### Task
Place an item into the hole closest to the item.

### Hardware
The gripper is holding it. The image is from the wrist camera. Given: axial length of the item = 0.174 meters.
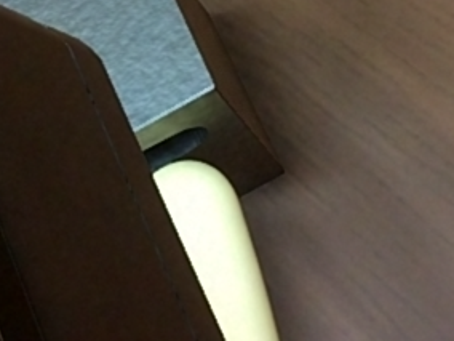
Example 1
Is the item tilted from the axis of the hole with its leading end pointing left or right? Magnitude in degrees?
right, 3°

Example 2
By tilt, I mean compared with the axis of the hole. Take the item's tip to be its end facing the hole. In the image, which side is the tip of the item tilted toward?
Right

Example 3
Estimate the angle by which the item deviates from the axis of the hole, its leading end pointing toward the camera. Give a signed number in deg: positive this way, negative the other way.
-9

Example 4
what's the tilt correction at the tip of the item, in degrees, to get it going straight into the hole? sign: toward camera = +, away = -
+9°

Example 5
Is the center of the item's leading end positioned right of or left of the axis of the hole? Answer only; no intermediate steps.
right

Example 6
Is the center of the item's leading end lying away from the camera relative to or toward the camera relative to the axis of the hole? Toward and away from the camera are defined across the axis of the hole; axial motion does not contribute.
away

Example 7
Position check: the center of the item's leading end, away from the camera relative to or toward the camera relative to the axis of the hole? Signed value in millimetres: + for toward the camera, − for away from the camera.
-6.4
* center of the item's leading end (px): (167, 170)
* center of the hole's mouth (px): (154, 158)
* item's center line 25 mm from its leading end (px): (202, 278)
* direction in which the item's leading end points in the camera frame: [-0.28, -0.62, 0.73]

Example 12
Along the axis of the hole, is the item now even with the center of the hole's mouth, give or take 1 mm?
yes
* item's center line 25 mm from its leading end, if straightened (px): (212, 285)
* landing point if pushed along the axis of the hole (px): (167, 169)
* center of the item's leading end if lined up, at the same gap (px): (154, 158)
